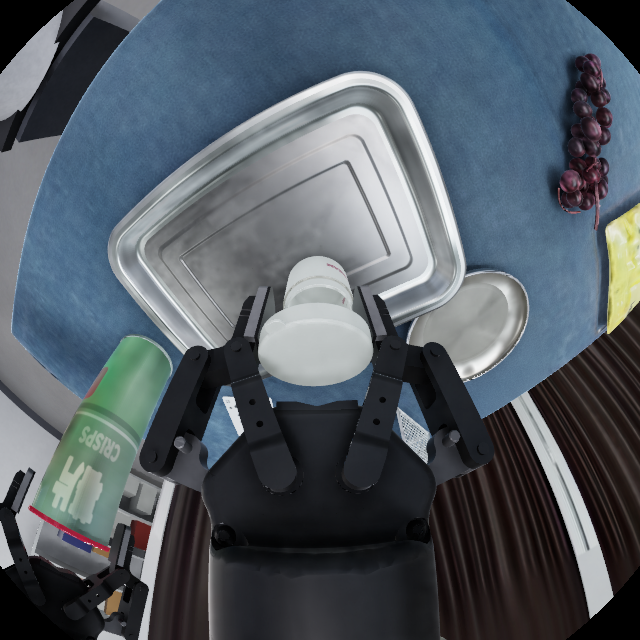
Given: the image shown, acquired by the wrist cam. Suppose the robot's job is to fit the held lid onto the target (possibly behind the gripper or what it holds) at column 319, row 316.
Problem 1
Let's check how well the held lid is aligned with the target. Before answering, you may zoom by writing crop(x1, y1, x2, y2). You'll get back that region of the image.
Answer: crop(210, 180, 480, 450)
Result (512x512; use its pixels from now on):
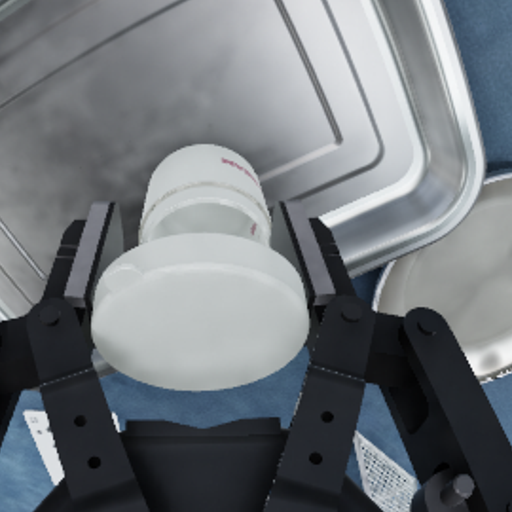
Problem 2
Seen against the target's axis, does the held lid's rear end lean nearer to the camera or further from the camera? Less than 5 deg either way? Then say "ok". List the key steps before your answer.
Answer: If it were straight, the held lid would be seen about 39° from end-on
It's seen about 53° from end-on
Its rear end leans 53 - 39 = 14° further from the camera, so its leading end points nearer to the camera
So: further
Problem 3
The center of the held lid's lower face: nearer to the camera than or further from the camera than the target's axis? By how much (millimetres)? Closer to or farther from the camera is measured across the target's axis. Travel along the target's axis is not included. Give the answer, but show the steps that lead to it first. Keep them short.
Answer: Leading end at (199, 306), target at (206, 258)
Gap along the axis ≈ 42.7 mm
Pushed straight on, it lands at (197, 221)
Its miss has a component of 36.8 px nearer to the camera
Scale that way ≈ 2.58 px/mm
Offset = 36.8 / 2.58 = 14.3 mm
So: 14.3 mm nearer
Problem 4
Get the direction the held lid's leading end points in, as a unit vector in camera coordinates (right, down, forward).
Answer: [-0.04, -0.74, 0.67]
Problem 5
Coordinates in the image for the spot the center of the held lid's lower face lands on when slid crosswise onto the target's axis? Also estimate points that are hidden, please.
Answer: (211, 346)
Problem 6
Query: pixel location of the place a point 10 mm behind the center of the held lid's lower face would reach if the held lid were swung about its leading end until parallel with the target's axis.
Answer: (200, 333)
